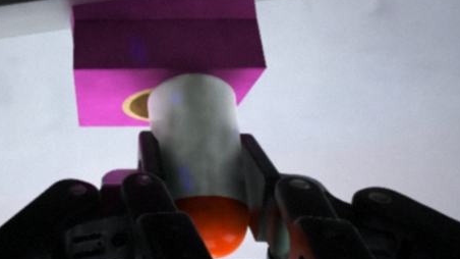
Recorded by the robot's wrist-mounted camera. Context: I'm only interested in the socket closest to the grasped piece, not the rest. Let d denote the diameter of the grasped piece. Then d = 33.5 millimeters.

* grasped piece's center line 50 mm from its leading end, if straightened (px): (204, 229)
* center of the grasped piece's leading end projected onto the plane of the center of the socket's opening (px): (188, 80)
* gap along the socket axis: 7 mm
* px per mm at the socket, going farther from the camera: 0.8
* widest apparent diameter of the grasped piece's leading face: 84 px
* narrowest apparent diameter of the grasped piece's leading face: 46 px
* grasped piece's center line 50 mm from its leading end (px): (204, 222)
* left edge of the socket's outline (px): (129, 108)

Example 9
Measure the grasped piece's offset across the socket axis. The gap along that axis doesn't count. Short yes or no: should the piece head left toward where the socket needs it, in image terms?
Yes

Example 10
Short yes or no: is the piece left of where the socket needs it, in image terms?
No

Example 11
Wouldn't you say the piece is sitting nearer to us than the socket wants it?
Yes
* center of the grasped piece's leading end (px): (190, 96)

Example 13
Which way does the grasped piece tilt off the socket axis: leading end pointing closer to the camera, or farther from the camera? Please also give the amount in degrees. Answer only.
farther, 10.9°

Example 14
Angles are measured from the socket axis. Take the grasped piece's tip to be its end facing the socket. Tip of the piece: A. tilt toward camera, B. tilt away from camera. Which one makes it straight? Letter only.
A
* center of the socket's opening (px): (169, 105)
